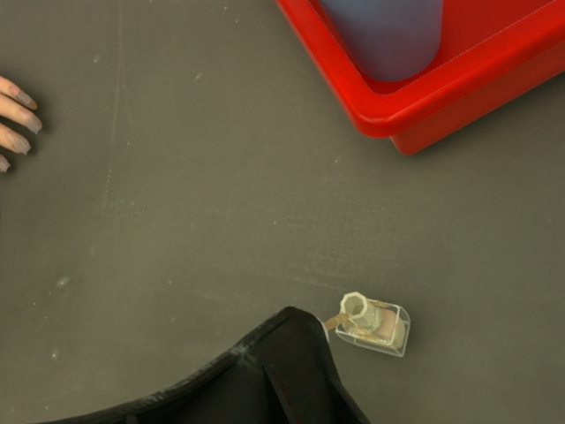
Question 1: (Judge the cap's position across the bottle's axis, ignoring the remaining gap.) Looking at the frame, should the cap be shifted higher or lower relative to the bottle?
Higher

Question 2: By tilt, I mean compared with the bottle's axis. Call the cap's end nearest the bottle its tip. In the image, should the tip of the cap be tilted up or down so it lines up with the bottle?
down

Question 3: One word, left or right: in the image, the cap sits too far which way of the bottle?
left

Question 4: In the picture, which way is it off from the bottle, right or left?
left

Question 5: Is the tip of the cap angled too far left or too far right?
Too far right
